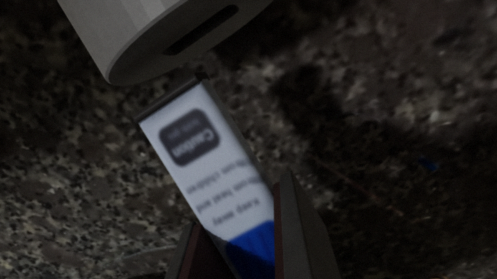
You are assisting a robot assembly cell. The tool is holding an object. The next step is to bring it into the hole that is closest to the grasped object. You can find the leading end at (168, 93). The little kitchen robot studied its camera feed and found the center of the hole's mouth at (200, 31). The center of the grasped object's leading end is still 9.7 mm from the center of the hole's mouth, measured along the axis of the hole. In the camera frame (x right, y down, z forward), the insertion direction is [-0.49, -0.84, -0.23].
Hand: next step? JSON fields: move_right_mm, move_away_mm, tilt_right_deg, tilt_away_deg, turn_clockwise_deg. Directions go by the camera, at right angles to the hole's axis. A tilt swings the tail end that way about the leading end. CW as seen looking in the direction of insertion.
{"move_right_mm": 14.6, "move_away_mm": 5.9, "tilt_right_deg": -1, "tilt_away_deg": -1, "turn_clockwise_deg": 0}
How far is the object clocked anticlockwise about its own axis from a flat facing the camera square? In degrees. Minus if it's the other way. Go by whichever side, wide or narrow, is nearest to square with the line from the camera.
20
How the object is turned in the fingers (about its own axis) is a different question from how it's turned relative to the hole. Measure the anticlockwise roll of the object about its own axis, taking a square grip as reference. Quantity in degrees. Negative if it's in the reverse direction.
1
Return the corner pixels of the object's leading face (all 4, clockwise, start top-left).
(129, 116), (194, 72), (206, 71), (147, 111)
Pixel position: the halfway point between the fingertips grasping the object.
(254, 228)
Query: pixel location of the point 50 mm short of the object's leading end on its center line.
(265, 255)
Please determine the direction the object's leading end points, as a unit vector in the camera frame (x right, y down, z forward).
[-0.50, -0.83, -0.24]
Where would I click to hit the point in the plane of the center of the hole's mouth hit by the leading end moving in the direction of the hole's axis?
(147, 57)
